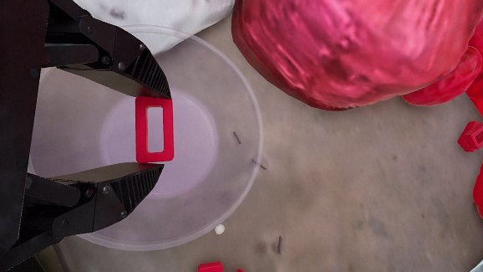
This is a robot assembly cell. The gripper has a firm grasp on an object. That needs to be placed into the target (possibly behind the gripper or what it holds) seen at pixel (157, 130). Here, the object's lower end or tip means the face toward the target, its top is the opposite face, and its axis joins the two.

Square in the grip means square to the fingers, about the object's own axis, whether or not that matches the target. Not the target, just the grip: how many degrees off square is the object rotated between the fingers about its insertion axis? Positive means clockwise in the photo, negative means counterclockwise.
-7°
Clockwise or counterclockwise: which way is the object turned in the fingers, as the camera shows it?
counterclockwise
